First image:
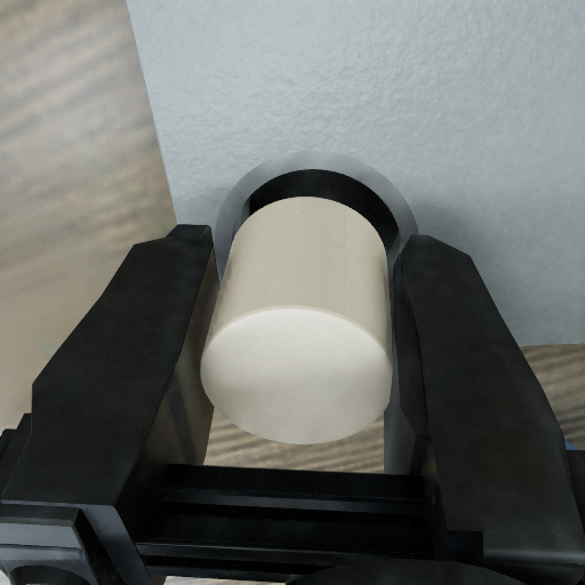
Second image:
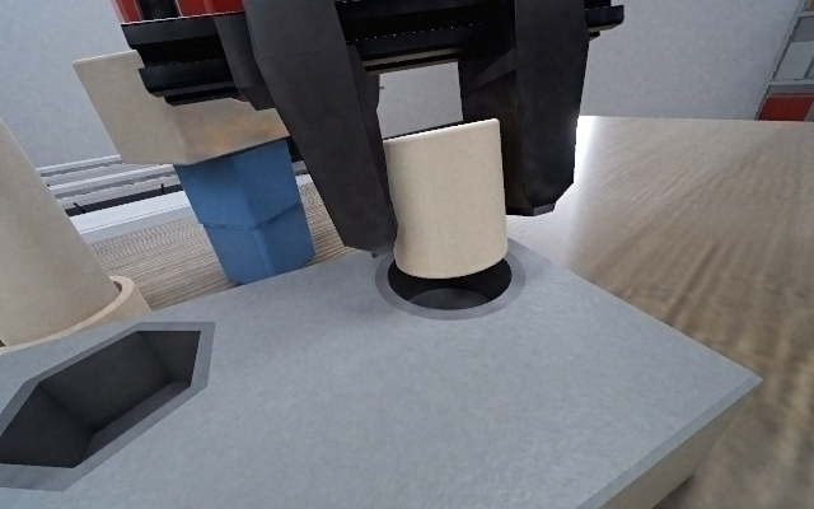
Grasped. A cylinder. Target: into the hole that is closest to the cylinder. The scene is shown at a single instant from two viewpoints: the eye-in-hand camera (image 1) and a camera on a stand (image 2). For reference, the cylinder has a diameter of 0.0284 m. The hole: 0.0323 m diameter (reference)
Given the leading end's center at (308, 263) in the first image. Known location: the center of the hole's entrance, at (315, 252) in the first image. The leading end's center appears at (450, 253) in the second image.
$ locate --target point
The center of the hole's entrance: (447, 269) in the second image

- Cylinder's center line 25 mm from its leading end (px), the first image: (298, 360)
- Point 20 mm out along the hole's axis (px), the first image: (302, 304)
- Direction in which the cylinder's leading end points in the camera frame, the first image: [0.08, -0.62, 0.78]
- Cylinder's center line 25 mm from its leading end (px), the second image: (436, 154)
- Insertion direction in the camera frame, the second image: [0.08, 0.86, 0.50]
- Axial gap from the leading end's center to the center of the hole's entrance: 5 mm
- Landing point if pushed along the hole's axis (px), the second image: (450, 269)
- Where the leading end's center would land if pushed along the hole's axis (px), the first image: (310, 252)
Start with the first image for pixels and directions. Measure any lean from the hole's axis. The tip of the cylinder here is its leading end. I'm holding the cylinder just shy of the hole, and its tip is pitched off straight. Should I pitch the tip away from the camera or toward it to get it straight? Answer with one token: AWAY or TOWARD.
AWAY
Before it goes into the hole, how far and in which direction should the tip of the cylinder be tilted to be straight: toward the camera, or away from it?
9° away from the camera
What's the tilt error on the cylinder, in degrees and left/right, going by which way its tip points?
5° left
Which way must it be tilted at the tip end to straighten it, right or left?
right
